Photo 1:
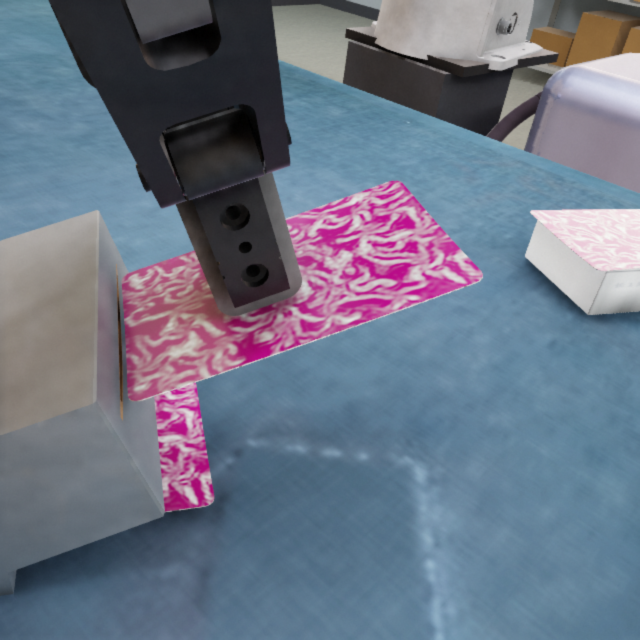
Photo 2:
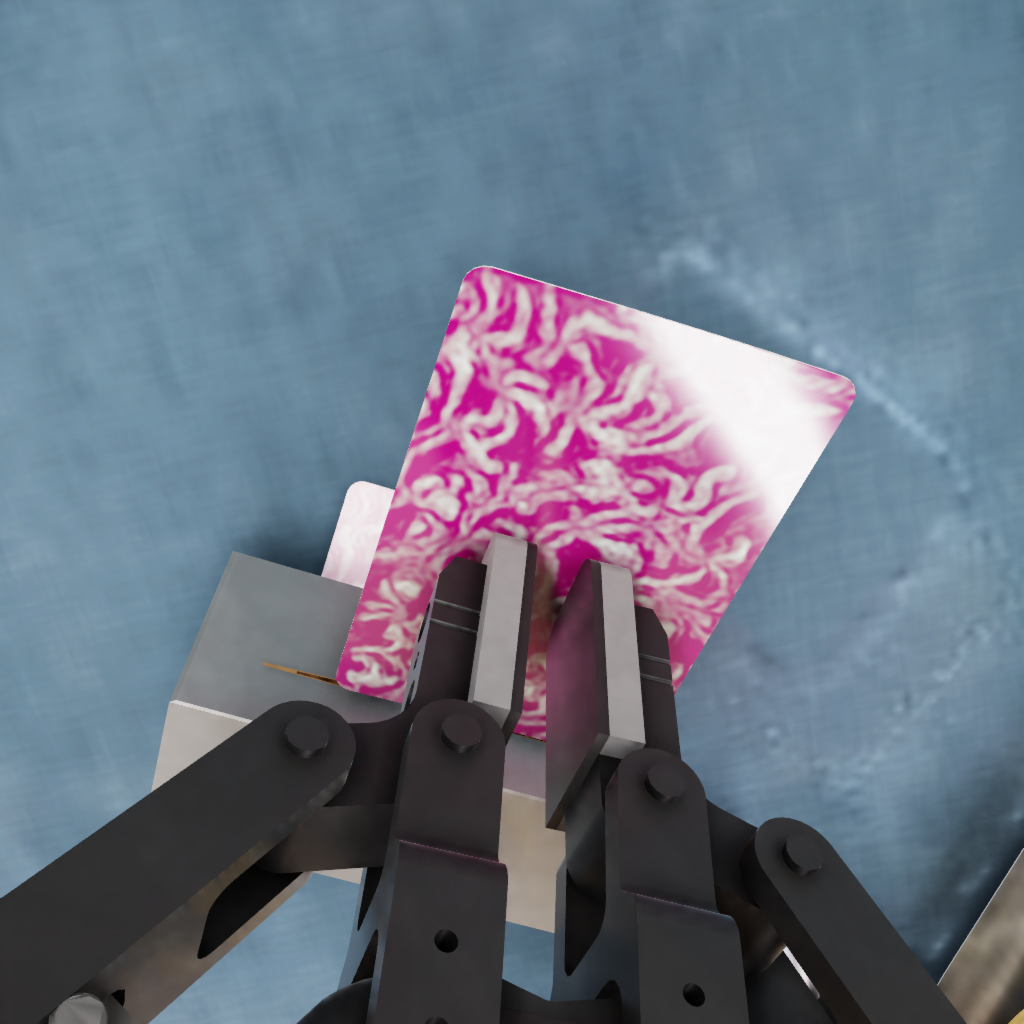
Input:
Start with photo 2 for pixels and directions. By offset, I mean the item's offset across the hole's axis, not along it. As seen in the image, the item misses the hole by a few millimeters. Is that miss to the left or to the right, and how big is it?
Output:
To the right, 7 mm

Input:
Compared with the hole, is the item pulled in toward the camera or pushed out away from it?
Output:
Pulled in

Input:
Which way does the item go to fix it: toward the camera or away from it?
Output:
Away from the camera, 2 mm.

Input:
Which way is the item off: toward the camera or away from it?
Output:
Toward the camera, 2 mm.
